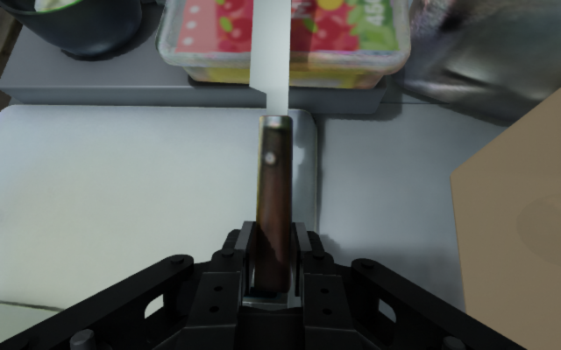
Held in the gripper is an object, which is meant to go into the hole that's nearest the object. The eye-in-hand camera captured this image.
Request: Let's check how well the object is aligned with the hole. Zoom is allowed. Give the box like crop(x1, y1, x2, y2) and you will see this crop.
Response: crop(220, 180, 360, 320)
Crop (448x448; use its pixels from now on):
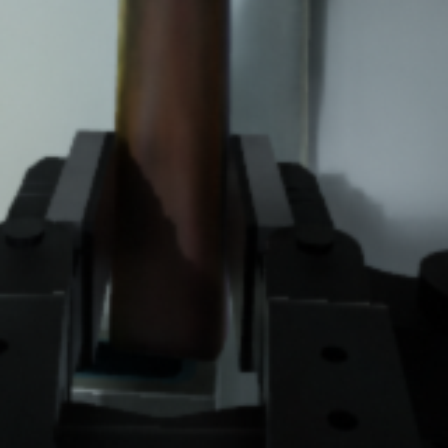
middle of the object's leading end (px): (168, 347)
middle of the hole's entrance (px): (123, 358)
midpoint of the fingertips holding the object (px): (171, 201)
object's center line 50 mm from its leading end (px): (174, 71)
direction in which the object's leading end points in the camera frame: [-0.02, 1.00, 0.09]
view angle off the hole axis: 63 deg
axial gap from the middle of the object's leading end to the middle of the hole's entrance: 2 mm
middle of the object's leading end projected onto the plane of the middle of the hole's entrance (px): (168, 358)
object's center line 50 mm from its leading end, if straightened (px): (173, 71)
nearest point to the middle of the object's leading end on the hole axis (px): (123, 347)
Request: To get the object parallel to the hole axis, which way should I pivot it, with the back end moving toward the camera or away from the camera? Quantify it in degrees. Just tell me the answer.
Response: away, 1 deg
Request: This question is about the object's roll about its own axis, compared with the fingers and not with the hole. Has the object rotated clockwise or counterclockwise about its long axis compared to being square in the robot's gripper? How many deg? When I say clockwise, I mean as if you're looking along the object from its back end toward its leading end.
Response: clockwise, 13 deg
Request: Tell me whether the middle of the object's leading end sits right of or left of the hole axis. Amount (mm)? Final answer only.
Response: right, 8 mm
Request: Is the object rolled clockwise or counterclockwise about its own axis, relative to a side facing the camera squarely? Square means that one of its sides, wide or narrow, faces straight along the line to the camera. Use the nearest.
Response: clockwise
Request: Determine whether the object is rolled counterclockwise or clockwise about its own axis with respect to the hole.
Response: clockwise
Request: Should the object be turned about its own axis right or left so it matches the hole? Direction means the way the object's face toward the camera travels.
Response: right
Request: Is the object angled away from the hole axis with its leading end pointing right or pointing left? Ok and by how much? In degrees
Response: 0 deg
